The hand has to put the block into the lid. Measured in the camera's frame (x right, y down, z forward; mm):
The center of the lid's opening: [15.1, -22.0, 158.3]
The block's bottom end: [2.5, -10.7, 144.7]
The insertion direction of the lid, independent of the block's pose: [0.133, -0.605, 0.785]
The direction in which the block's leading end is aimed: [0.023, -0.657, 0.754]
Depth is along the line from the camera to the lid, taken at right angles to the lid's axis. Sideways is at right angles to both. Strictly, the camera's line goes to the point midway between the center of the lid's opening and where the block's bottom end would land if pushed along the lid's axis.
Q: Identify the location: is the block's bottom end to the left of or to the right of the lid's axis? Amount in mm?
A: Left, 10.0 mm

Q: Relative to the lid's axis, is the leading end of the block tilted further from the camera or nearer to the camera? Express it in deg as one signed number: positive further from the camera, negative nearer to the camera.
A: -3

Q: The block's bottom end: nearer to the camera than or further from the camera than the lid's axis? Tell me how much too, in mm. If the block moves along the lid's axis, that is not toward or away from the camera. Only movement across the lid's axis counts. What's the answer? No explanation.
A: Further, 1.7 mm

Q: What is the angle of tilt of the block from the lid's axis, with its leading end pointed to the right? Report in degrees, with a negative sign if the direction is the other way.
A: -7
